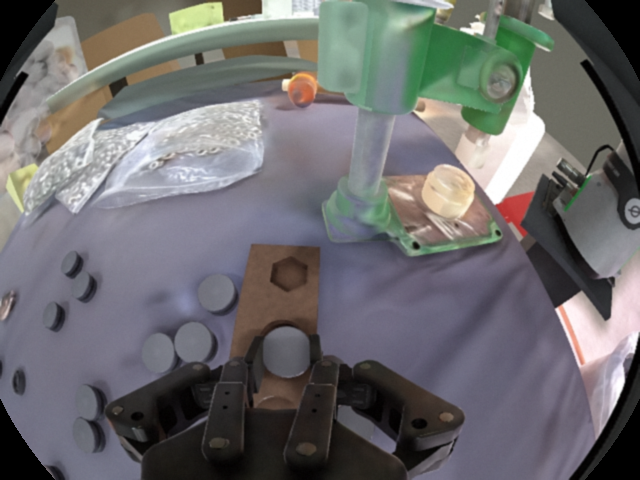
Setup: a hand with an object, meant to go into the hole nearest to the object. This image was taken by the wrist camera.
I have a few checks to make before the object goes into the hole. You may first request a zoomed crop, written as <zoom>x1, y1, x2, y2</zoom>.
<zoom>230, 310, 340, 420</zoom>
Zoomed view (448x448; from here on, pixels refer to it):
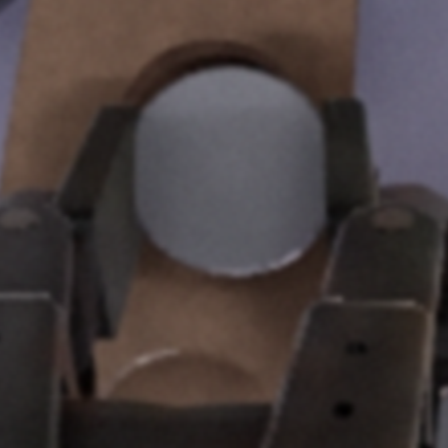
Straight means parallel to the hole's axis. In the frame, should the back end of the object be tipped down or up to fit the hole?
up
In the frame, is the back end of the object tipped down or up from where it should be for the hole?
down
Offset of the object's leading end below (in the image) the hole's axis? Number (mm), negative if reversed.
9.9
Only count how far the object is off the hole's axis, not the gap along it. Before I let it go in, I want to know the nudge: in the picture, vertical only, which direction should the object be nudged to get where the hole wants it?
Up
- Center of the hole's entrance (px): [211, 129]
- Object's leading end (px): [239, 179]
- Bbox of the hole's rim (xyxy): [116, 38, 309, 223]
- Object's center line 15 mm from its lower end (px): [230, 169]
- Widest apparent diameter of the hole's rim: 193 px
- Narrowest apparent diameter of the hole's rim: 183 px
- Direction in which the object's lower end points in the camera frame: [-0.02, 0.54, 0.84]
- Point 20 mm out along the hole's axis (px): [197, 100]
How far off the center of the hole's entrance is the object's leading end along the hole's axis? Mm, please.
Hard to tell when looking along the axis: probably 0 to 15 mm. A side view would settle it.
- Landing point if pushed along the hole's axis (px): [241, 183]
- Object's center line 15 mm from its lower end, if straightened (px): [230, 162]
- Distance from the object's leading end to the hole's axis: 11.4 mm
